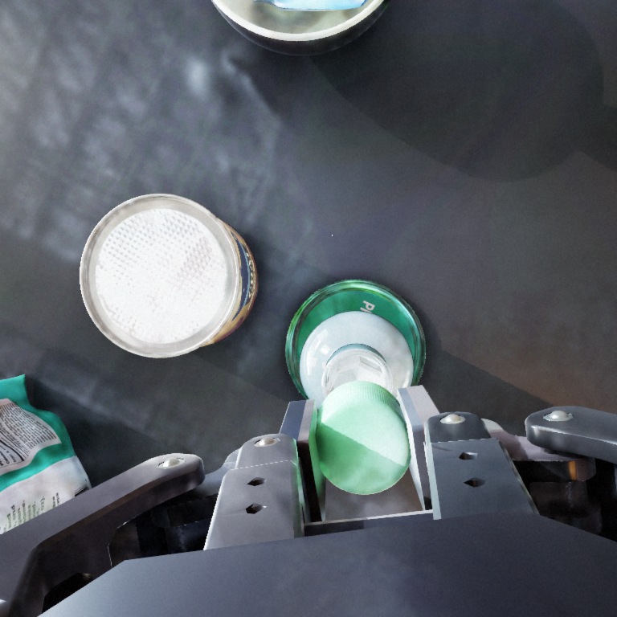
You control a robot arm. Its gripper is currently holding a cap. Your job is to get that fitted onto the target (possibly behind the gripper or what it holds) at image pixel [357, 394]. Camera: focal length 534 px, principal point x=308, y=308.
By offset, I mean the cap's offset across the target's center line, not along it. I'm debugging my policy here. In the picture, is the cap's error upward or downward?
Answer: Downward
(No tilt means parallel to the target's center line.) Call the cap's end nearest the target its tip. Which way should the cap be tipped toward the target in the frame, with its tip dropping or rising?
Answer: dropping
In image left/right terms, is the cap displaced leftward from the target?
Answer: No
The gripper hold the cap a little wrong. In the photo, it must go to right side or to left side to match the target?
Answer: Left side
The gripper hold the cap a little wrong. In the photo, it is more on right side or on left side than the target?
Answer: Right side
